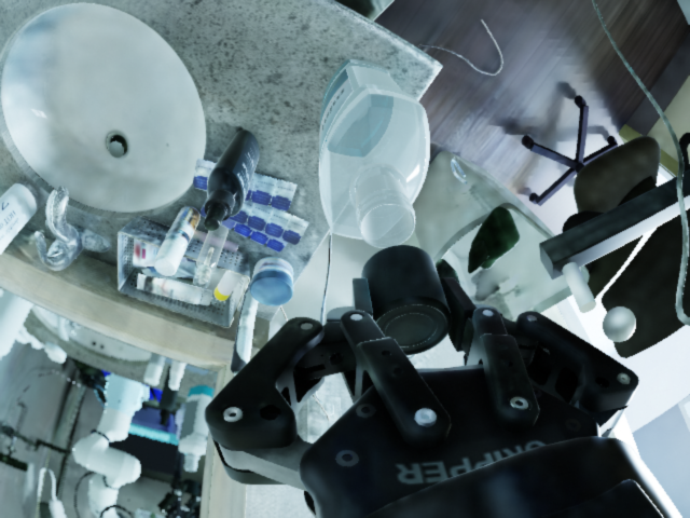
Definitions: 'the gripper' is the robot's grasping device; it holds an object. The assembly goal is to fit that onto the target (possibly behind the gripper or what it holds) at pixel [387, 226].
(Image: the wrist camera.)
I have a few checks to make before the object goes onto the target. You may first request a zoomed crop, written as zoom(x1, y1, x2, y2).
zoom(240, 150, 470, 380)
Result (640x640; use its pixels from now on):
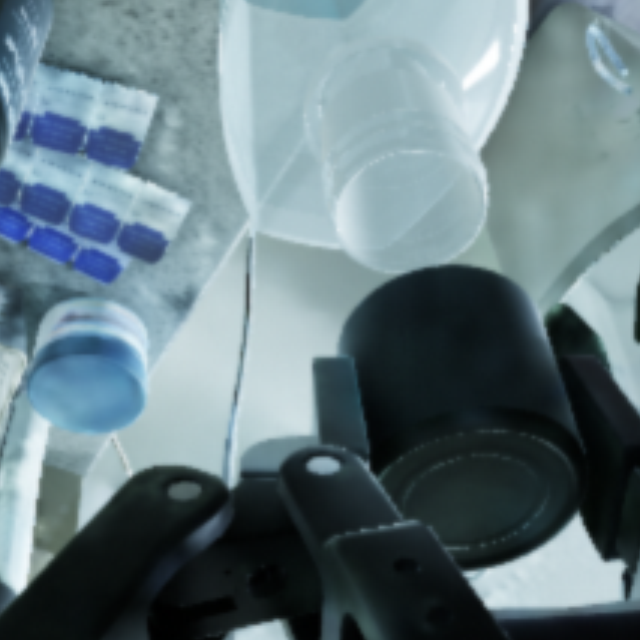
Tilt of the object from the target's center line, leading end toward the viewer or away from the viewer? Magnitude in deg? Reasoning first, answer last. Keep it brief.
If it were straight, the object would be seen about 47° from end-on
It's seen about 41° from end-on
Its back end leans 47 - 41 = 6° toward the viewer, so its leading end points away from the viewer
So: 6 degrees away
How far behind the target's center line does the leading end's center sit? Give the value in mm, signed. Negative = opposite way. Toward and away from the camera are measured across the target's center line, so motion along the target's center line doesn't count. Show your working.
Leading end at (440, 347), target at (410, 213)
Gap along the axis ≈ 30.0 mm
Pushed straight on, it lands at (417, 251)
Its miss has a component of 38.6 px away from the viewer
Scale that way ≈ 3.53 px/mm
Offset = 38.6 / 3.53 = 10.9 mm
So: 10.9
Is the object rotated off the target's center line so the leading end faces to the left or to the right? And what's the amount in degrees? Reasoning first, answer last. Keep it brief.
Leading end at (440, 347)
30 mm back along its center line: (463, 458)
If it were straight, that would be at (468, 467)
The difference has a component of 3.1 px to the left
At about 5.67 px/mm, that's 3.1 / 5.67 = 0.5 mm
Its back end leans asin(0.5 / 30) = 1° that way, so its leading end points to the right
So: 1 degree right
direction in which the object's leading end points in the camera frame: [-0.01, -0.61, 0.79]
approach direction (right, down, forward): [-0.06, -0.68, 0.73]
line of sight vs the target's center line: 38 degrees
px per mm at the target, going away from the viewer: 3.7
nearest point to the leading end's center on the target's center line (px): (434, 309)
